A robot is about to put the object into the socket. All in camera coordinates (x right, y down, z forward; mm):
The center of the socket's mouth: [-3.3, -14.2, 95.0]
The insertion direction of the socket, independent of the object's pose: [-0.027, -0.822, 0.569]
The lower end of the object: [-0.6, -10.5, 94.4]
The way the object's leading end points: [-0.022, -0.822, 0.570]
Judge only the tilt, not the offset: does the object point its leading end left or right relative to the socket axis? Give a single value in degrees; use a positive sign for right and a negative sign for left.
0
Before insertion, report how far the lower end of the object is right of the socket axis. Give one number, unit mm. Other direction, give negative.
2.6
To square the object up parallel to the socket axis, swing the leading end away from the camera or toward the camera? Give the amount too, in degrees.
0°
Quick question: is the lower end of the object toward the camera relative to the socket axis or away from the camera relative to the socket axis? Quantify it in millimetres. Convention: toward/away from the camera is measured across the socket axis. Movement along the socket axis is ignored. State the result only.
1.6 mm away
